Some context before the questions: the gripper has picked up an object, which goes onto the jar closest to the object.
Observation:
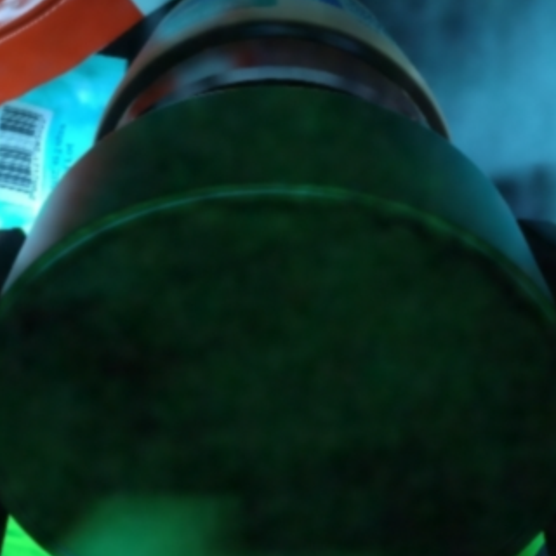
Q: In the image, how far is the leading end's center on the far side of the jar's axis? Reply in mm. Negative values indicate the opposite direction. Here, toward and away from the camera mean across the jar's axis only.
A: 0.6
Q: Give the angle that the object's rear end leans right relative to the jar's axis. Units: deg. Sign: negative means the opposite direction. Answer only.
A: -1
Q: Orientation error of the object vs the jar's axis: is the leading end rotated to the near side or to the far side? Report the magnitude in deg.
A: near side, 7°
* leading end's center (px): (272, 318)
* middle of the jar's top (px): (273, 259)
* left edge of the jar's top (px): (76, 261)
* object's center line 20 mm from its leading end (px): (271, 442)
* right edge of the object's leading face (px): (529, 318)
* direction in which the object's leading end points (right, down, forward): [0.05, -0.44, 0.90]
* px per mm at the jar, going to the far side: 6.0
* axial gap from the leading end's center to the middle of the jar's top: 14.6 mm
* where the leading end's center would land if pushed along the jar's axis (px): (271, 263)
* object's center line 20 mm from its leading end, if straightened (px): (273, 424)
